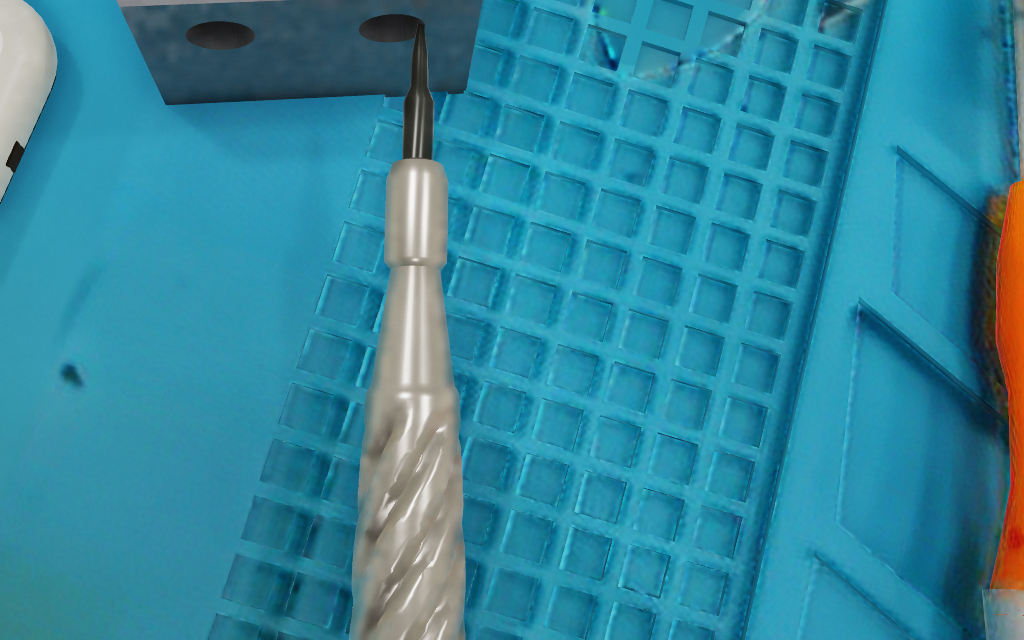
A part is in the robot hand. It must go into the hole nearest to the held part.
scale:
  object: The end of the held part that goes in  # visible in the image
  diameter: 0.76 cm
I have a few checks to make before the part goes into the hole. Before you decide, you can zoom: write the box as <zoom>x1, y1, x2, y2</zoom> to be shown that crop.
<zoom>290, 0, 560, 270</zoom>
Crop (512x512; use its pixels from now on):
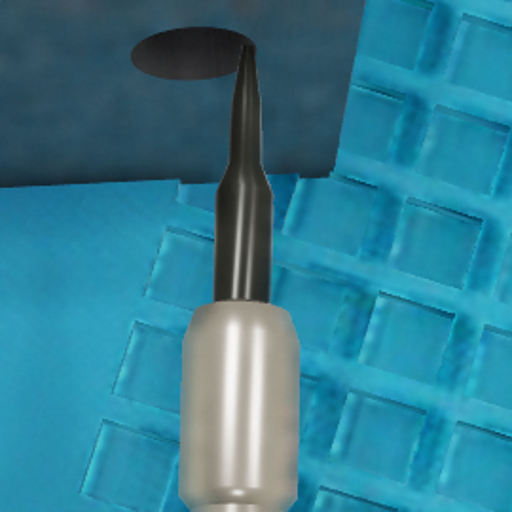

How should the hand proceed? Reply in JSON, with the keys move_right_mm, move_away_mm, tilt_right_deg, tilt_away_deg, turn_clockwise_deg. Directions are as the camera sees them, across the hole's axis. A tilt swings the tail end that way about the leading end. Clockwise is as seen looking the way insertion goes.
{"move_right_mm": -3.6, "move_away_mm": 3.1, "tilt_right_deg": 6, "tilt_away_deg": -3, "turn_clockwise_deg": 0}
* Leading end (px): (247, 46)
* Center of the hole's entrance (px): (193, 54)
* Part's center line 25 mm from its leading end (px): (239, 420)
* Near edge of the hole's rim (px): (190, 27)
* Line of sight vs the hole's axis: 66°
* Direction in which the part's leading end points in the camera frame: [0.01, -0.99, 0.14]
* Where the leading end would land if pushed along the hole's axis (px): (246, 31)
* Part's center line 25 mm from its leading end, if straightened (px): (278, 414)
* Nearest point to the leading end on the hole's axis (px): (195, 69)
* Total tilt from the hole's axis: 6°
